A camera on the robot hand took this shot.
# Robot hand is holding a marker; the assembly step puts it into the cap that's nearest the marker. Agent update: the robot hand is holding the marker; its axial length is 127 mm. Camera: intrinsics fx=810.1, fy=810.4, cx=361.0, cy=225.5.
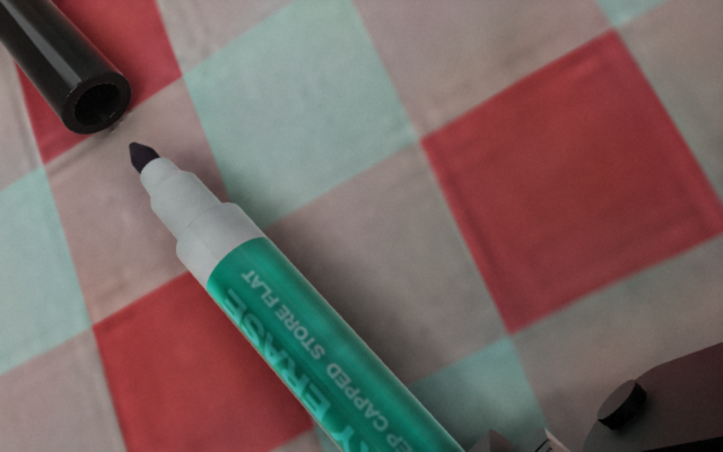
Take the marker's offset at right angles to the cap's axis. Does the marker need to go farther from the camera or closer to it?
Farther from the camera, by 5 mm.
